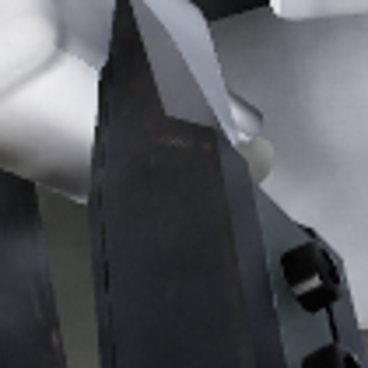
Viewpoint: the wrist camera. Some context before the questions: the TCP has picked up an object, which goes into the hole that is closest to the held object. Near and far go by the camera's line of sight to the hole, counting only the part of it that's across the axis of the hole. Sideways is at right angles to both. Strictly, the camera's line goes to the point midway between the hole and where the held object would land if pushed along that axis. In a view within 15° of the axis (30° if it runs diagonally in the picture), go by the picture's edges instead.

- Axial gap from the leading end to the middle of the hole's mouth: 2.3 mm
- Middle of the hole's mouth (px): (235, 168)
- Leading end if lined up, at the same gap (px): (227, 155)
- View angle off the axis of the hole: 50°
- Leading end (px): (248, 125)
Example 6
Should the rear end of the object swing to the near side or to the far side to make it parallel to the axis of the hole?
Far side
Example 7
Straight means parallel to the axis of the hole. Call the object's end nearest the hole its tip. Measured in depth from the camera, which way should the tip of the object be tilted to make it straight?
Toward the camera
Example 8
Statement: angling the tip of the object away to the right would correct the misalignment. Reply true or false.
false
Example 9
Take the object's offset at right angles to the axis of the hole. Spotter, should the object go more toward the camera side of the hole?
Yes
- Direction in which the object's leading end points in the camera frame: [0.43, 0.42, 0.80]
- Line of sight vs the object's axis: 32°
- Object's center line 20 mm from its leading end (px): (170, 73)
